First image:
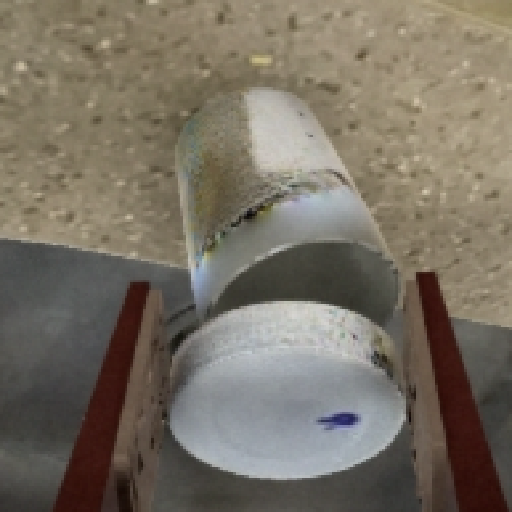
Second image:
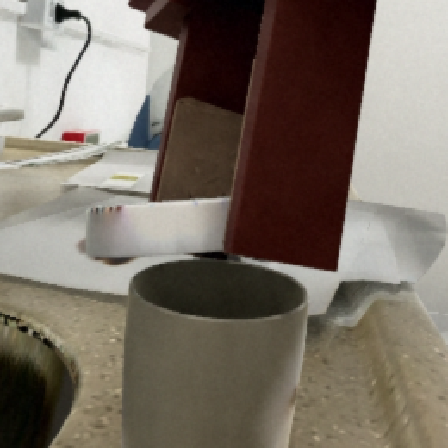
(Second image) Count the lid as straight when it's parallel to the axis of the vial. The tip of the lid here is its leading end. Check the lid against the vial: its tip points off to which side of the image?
Right
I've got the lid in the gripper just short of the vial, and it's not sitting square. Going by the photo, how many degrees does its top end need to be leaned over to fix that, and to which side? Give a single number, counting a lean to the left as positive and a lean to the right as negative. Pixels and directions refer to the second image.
-8°
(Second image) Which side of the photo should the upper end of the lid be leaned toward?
The right.
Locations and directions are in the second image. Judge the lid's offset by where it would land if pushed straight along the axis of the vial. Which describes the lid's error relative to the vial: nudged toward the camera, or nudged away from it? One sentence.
It's nudged away from the camera.
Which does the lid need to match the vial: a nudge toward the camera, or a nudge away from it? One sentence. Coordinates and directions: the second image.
It needs a nudge toward the camera.
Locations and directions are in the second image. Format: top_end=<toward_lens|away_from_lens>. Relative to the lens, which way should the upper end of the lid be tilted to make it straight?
top_end=toward_lens
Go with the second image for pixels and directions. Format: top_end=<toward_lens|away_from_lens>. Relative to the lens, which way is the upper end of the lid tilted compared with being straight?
top_end=away_from_lens
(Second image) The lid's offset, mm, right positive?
-7.9 mm
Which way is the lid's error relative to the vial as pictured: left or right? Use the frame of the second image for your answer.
Left
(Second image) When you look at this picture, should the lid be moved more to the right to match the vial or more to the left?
right
